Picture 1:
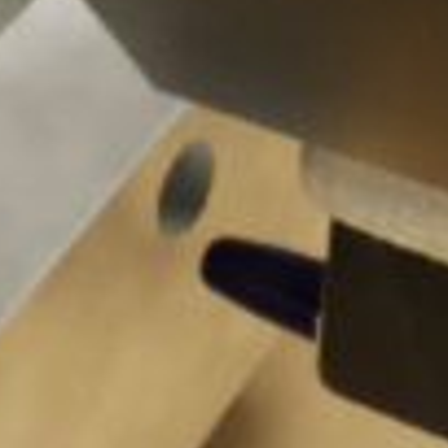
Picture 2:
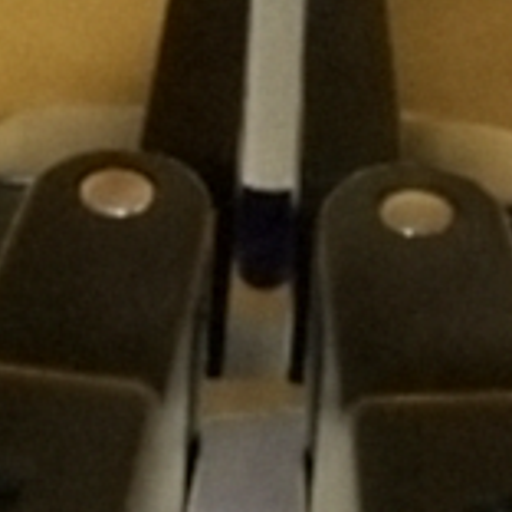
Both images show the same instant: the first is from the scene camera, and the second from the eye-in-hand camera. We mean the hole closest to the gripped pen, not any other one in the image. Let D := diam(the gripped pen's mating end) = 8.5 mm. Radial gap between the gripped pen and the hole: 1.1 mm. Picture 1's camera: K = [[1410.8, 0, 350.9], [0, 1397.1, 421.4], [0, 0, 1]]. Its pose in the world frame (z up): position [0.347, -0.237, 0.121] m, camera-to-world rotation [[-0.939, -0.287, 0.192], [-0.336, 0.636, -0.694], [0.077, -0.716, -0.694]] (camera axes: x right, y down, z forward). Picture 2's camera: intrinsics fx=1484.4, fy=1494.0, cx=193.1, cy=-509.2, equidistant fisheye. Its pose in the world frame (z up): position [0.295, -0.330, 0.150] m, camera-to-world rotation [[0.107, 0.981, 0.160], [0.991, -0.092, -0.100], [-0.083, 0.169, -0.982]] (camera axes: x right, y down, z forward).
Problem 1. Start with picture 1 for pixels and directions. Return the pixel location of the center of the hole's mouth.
(186, 189)

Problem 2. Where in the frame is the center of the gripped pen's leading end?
(207, 257)

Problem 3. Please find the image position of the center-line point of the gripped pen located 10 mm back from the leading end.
(292, 290)

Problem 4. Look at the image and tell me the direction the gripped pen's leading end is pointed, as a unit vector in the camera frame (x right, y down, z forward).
[-0.88, -0.37, 0.28]

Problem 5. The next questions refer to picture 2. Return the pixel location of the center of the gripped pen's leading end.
(263, 281)

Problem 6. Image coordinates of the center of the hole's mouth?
(240, 345)

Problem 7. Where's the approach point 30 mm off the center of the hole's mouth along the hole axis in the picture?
(258, 99)

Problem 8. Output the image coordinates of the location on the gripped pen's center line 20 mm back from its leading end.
(274, 121)

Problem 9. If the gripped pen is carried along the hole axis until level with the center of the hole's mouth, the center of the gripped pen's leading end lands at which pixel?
(261, 308)

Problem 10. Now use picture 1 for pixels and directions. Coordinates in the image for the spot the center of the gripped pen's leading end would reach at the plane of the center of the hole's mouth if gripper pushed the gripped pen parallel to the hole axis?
(177, 245)

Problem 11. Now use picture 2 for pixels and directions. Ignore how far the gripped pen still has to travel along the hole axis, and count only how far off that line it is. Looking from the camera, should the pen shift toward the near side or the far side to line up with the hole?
Near side

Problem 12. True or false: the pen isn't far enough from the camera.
False

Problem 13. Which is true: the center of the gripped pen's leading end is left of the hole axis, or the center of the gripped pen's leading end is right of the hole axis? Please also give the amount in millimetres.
1.8 mm right
